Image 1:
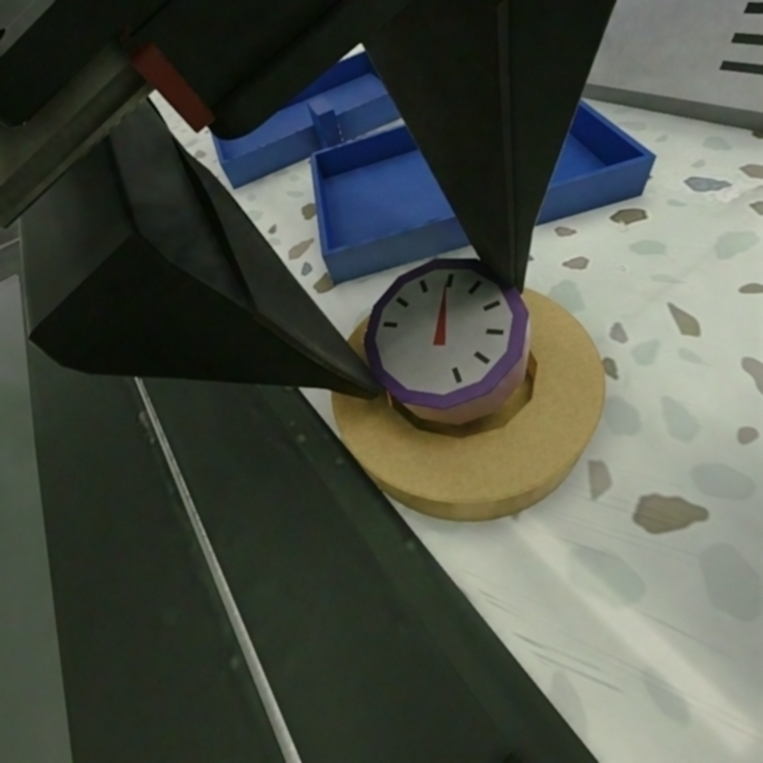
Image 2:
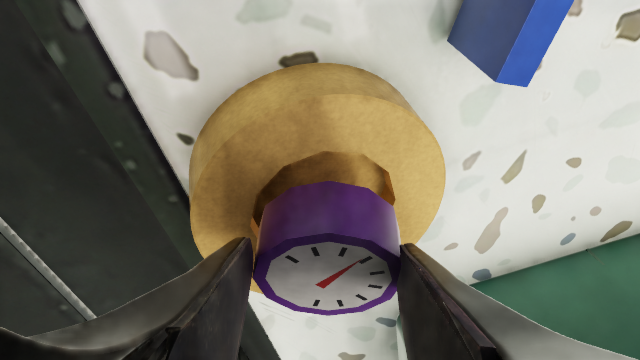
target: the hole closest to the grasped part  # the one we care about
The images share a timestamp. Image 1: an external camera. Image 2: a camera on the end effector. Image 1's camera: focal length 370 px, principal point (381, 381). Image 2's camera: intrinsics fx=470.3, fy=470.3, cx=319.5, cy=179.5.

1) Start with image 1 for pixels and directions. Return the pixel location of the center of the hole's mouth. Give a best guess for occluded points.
(456, 368)

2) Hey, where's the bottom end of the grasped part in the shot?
(453, 354)

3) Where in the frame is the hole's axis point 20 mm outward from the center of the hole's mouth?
(453, 331)

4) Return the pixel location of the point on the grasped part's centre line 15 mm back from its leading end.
(443, 335)

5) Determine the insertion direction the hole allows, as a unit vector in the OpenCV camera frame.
[0.21, 0.54, 0.81]

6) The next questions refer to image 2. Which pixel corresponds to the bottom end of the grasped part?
(328, 228)

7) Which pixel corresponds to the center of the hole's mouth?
(324, 212)

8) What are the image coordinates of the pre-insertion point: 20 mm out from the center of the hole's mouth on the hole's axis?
(339, 253)

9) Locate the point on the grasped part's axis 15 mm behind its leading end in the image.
(328, 265)

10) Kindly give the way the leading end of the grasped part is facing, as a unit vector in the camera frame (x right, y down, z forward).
[0.02, -0.72, 0.69]

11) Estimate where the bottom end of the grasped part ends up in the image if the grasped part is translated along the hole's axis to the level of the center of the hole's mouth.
(323, 212)

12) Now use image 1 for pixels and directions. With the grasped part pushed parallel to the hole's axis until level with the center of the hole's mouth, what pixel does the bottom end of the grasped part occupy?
(454, 368)

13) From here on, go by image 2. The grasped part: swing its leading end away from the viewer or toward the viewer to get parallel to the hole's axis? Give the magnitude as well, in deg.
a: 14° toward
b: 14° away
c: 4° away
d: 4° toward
c

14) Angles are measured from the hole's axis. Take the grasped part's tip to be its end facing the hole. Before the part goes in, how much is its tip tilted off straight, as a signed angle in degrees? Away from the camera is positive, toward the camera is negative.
-4°

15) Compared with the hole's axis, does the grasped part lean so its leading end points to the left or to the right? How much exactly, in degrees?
16° right

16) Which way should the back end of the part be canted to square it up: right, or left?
It should be canted right.
